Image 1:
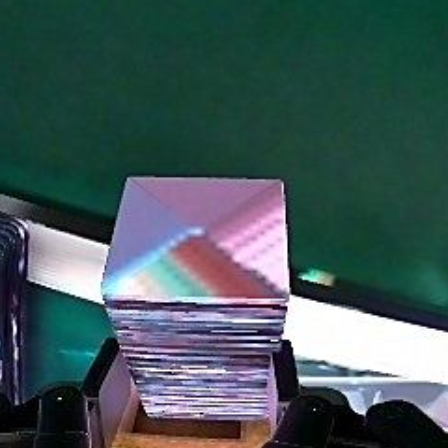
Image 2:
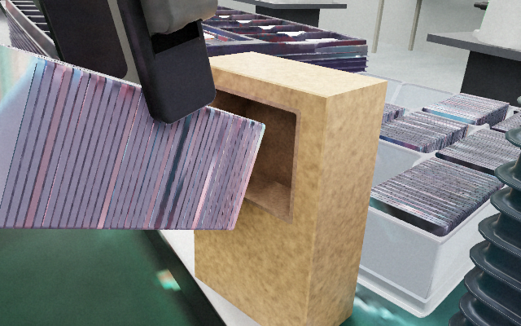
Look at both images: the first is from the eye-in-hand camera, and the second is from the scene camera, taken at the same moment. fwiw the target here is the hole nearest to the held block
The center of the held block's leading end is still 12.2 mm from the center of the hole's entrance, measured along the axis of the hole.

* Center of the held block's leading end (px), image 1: [209, 370]
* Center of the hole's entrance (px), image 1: [183, 397]
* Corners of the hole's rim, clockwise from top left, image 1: [136, 360], [242, 365], [240, 439], [116, 431]
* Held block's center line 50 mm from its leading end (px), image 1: [204, 306]
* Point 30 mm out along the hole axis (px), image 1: [180, 343]
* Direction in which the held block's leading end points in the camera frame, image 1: [-0.03, 0.68, 0.73]
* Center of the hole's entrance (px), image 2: [248, 151]
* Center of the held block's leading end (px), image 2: [210, 160]
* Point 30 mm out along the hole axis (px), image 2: [192, 169]
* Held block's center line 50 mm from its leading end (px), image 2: [105, 143]
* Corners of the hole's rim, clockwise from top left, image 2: [210, 87], [296, 113], [288, 219], [210, 179]
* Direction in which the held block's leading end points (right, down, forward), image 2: [0.63, 0.12, 0.77]
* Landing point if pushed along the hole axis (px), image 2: [231, 153]
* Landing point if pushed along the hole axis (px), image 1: [209, 391]
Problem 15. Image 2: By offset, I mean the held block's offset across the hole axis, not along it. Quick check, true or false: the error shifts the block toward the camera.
False
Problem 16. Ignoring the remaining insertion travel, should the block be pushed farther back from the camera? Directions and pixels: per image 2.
No.
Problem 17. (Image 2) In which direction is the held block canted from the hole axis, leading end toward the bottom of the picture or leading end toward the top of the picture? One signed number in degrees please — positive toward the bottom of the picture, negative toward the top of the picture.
+20
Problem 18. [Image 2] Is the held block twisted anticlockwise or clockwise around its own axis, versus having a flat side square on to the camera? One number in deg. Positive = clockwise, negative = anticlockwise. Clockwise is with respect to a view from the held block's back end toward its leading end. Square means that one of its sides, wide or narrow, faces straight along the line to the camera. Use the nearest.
+10
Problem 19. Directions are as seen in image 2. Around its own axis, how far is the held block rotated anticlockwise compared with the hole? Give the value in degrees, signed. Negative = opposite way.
+1
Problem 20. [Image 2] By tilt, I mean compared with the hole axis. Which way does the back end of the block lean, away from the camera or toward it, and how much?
Toward the camera, 11 degrees.
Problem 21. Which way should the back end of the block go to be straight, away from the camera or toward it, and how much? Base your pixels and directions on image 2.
Away from the camera, 11 degrees.
